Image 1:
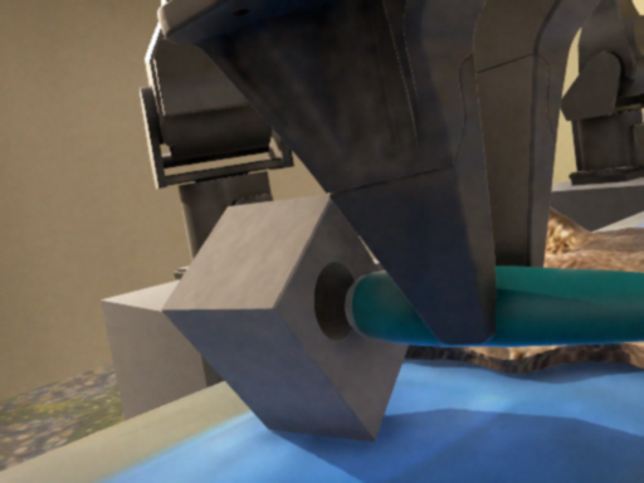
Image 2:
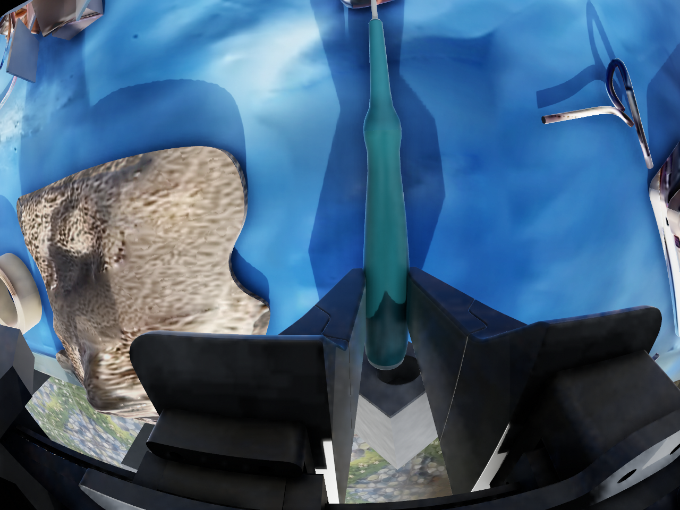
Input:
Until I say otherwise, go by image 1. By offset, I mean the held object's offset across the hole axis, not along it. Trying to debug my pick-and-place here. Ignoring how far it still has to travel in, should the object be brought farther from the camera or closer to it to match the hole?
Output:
Closer

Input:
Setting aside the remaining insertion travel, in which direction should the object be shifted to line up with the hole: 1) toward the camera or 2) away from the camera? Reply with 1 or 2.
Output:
1

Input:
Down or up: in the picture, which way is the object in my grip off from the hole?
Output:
down

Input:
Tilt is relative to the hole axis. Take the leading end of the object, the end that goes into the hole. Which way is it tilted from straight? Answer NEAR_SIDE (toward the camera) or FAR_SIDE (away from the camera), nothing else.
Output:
FAR_SIDE
